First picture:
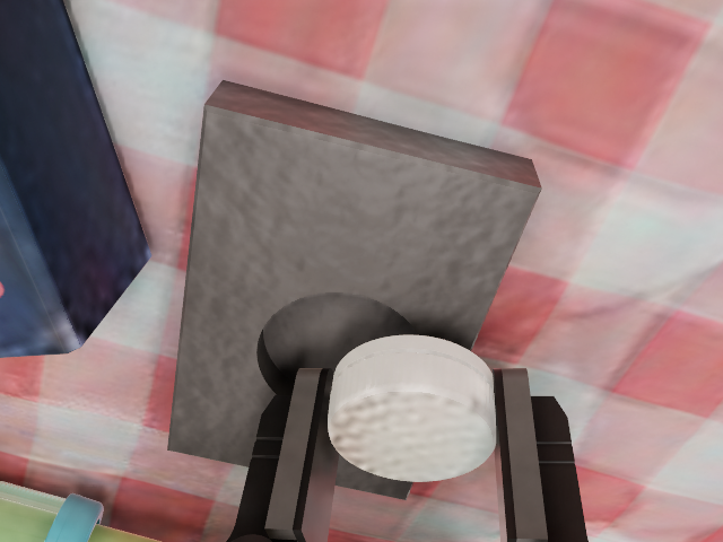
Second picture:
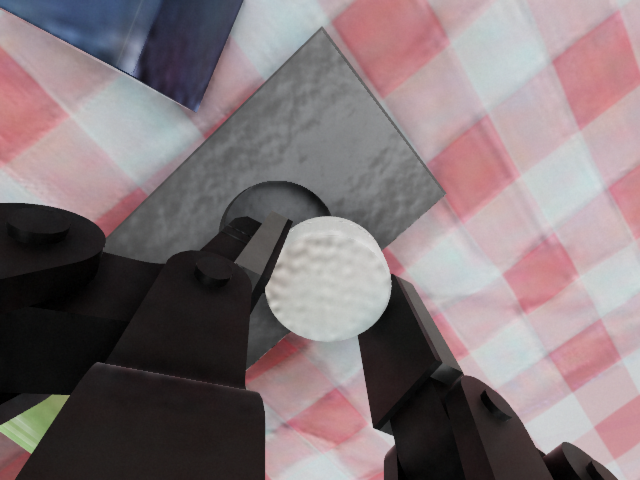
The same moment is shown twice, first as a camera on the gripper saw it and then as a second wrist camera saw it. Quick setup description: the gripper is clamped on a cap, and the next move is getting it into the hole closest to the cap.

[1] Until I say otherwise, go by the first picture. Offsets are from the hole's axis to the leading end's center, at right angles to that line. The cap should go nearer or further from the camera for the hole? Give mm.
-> Further, 3.1 mm.

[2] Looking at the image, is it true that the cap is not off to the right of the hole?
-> No

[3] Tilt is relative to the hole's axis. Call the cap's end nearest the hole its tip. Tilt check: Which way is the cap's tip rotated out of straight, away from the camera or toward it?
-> The tip is rotated 10° toward the camera.

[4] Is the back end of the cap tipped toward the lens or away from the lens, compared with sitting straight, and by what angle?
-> Away from the lens, 10°

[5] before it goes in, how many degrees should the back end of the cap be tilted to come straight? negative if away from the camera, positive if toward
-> +10°
